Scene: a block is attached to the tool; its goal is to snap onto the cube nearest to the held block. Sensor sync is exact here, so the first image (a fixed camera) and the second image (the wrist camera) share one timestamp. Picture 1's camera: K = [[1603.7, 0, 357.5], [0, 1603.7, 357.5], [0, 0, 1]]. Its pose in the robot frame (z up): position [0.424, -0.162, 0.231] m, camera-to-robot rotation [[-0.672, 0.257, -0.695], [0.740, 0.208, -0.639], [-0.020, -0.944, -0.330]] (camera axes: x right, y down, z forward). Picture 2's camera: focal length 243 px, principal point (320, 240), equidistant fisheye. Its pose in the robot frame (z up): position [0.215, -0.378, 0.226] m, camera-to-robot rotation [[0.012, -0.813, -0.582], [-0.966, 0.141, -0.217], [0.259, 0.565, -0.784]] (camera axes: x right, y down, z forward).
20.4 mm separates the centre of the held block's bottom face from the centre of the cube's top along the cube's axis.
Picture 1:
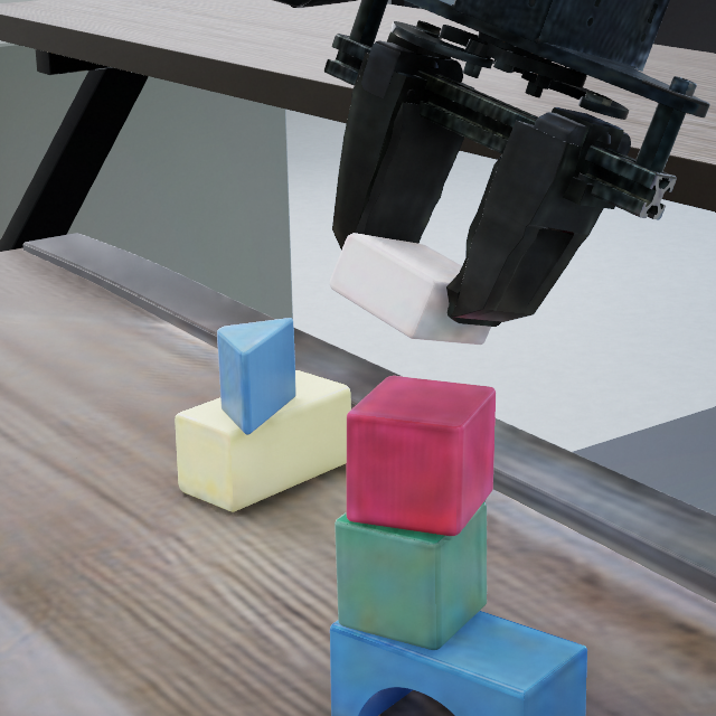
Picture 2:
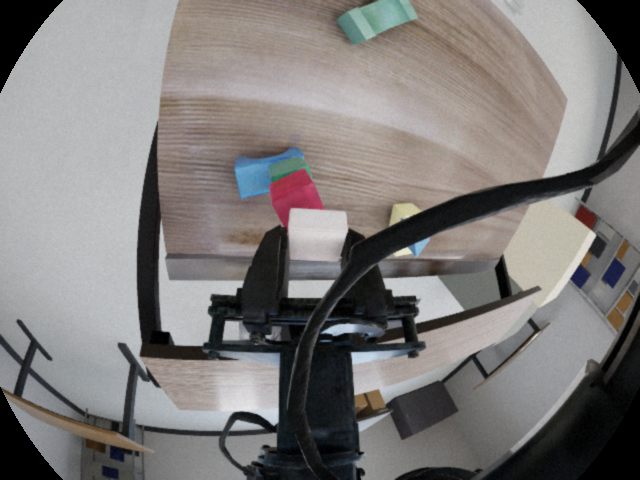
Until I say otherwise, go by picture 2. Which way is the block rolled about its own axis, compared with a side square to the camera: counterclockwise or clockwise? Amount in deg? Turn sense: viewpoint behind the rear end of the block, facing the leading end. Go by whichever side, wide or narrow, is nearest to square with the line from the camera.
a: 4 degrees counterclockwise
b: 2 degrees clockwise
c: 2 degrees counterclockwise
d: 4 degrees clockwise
d

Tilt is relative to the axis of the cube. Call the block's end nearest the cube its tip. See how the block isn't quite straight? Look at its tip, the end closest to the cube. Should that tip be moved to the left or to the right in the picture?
Left

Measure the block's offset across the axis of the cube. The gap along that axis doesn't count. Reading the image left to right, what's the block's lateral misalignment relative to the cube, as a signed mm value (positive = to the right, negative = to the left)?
+5 mm

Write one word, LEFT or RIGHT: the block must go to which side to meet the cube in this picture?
LEFT

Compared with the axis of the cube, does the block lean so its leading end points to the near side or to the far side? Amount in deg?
12 degrees to the near side

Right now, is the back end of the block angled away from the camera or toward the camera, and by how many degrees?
Away from the camera, 12 degrees

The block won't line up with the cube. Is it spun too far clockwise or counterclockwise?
It's spun 23° too far clockwise.

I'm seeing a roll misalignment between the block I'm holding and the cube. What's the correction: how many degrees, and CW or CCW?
23° CCW

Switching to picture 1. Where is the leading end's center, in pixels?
(405, 317)

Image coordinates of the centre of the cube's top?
(422, 398)

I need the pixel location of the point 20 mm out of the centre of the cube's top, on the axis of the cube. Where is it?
(421, 322)

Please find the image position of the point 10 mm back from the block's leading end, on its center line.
(420, 280)

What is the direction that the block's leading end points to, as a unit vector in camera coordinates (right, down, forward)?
[-0.36, 0.90, 0.25]

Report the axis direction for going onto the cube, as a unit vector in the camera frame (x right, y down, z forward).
[0.02, 0.94, 0.33]

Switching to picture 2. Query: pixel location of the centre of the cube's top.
(301, 211)

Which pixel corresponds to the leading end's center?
(316, 226)

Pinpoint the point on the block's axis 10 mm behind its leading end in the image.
(315, 239)

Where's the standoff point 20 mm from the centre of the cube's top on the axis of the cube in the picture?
(307, 227)

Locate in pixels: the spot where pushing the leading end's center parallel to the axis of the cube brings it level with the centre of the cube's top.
(308, 209)

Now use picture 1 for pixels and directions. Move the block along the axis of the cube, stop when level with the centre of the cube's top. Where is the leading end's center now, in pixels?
(406, 394)

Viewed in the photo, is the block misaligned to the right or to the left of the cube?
Left

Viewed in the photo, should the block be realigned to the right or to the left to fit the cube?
Right

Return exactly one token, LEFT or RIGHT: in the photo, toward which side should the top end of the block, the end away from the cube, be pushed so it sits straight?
LEFT

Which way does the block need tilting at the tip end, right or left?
Right
